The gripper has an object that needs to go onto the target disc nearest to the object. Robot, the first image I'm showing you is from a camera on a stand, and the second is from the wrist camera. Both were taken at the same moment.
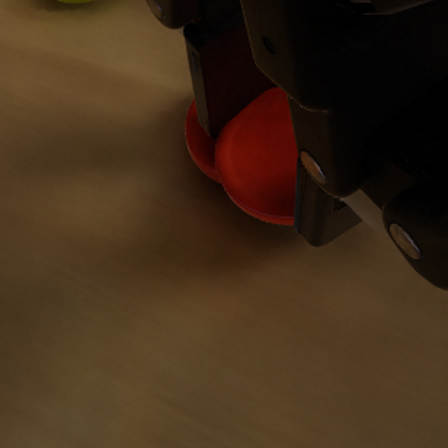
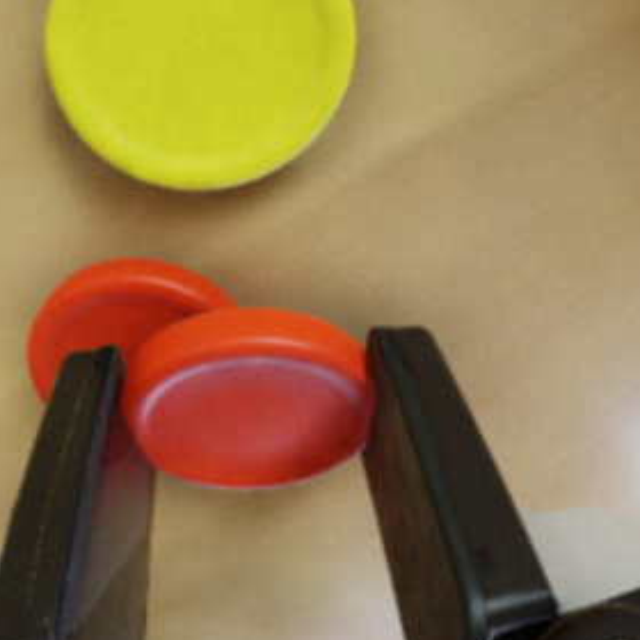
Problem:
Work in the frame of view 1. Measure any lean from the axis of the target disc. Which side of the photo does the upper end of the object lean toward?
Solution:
The left.

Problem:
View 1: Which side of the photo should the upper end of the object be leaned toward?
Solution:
The right.

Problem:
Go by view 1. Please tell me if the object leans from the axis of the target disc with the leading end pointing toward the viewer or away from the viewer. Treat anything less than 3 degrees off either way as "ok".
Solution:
away

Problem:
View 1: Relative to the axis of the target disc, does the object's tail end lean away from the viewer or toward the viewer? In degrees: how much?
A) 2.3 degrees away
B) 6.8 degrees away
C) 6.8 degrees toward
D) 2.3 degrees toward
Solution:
C

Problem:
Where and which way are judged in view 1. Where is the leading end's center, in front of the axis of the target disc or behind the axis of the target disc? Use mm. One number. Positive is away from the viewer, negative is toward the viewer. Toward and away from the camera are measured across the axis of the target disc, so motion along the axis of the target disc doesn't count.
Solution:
-11.4

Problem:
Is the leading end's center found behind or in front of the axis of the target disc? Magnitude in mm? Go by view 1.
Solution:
11.4 mm in front
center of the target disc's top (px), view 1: (251, 121)
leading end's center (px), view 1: (289, 158)
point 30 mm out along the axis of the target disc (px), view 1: (251, 43)
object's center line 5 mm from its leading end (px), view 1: (287, 149)
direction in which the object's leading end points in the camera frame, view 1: [0.37, 0.37, 0.85]
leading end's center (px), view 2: (249, 395)
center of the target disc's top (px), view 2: (138, 381)
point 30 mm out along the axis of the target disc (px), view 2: (100, 587)
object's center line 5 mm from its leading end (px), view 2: (251, 428)
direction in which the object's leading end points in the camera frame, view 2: [-0.07, -0.61, 0.79]
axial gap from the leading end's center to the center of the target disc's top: 3.1 mm
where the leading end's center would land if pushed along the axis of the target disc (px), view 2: (248, 379)
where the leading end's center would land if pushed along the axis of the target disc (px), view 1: (289, 165)

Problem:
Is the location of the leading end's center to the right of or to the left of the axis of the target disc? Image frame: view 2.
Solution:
right

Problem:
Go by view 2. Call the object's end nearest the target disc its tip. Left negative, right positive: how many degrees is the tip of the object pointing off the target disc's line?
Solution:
-1.9°

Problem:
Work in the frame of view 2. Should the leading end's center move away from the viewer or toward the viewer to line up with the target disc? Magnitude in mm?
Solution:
2.3 mm away

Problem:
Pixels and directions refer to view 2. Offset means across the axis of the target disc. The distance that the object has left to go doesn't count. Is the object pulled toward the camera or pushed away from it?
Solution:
pulled
